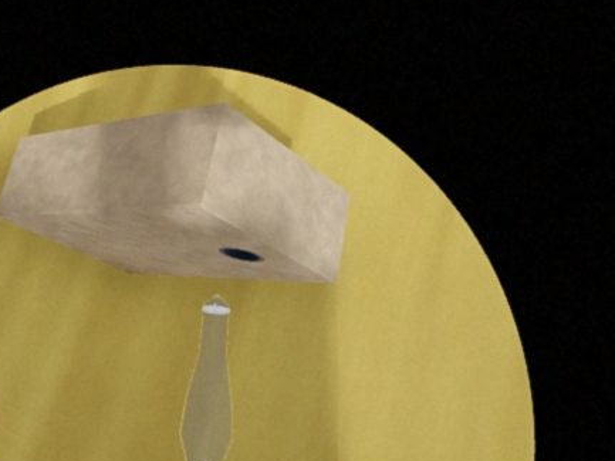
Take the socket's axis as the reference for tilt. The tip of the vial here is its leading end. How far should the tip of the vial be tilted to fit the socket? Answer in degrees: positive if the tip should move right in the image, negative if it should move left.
+8°
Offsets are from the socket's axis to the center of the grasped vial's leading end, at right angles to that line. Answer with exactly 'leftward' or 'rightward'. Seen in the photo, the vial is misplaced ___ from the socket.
leftward
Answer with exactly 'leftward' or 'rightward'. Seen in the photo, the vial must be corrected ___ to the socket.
rightward
